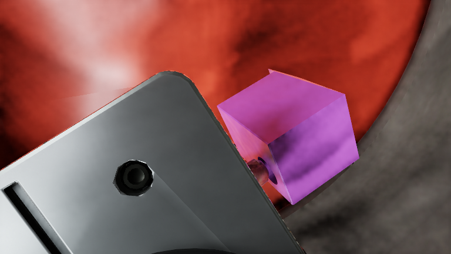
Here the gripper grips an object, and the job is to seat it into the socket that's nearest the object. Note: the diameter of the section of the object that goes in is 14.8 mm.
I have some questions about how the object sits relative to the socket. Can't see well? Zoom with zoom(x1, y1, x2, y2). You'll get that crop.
zoom(220, 130, 320, 230)
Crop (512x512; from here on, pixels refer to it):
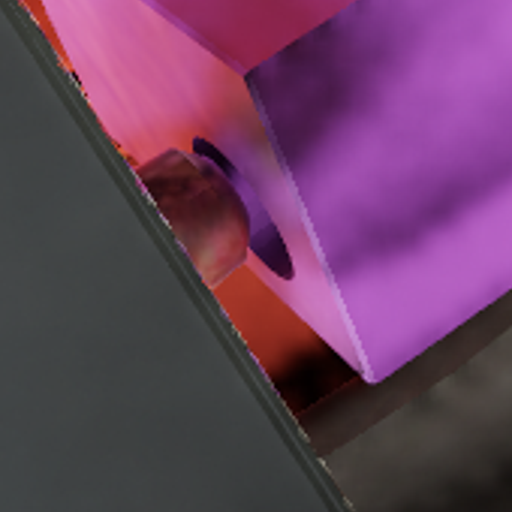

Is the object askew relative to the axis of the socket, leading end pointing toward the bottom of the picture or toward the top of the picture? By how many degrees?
0 degrees

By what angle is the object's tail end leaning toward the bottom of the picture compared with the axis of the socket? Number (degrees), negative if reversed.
0

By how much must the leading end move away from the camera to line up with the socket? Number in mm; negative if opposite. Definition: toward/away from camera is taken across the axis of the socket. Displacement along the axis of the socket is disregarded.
2.1
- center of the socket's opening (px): (241, 208)
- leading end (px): (232, 188)
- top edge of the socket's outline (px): (193, 137)
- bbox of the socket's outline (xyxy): [192, 136, 294, 280]
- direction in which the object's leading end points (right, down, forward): [0.84, -0.52, 0.16]

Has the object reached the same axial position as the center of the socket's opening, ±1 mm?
yes
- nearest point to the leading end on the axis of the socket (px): (240, 209)
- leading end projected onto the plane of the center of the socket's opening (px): (233, 187)
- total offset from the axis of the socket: 3.1 mm
